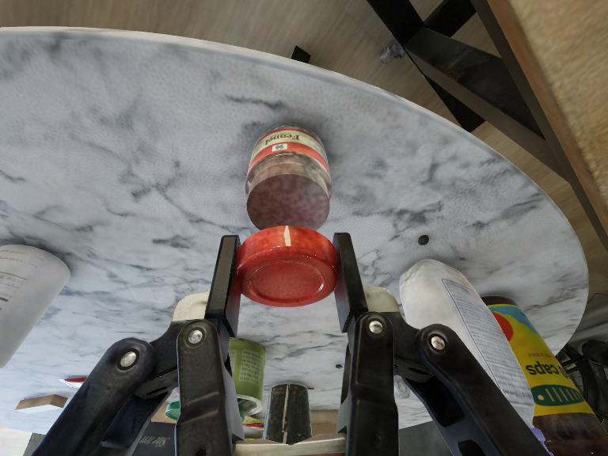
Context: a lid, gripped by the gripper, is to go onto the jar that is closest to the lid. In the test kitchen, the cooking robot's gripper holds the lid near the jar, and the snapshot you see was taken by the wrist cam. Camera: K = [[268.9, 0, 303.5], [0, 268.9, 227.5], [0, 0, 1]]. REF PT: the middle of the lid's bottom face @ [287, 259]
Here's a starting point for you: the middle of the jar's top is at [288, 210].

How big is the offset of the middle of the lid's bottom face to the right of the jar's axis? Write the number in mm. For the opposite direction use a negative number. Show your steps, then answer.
Leading end at [287, 259], jar at [288, 210]
Gap along the axis ≈ 21.4 mm
Pushed straight on, it lands at [287, 226]
Its miss has a component of 0.3 px left
Scale that way ≈ 2.03 px/mm
Offset = 0.3 / 2.03 = 0.1 mm
=> -0.1

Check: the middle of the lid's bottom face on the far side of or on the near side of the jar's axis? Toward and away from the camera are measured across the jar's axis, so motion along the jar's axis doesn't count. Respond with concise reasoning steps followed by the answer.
Leading end at [287, 259], jar at [288, 210]
Gap along the axis ≈ 21.4 mm
Pushed straight on, it lands at [287, 226]
Its miss has a component of 16.8 px to the far side
Scale that way ≈ 1.53 px/mm
Offset = 16.8 / 1.53 = 11.0 mm
=> far side

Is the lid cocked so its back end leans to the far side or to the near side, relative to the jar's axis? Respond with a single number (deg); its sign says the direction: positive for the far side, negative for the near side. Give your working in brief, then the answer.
Leading end at [287, 259]
10 mm back along its center line: [287, 278]
If it were straight, that would be at [287, 277]
The difference has a component of 0.9 px to the far side
At about 1.43 px/mm, that's 0.9 / 1.43 = 0.6 mm
Its back end leans asin(0.6 / 10) = 3° that way, so its leading end points to the near side
=> 3

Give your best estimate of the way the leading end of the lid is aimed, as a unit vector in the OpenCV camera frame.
[-0.04, -0.73, 0.69]

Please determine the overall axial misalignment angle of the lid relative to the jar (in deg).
3°
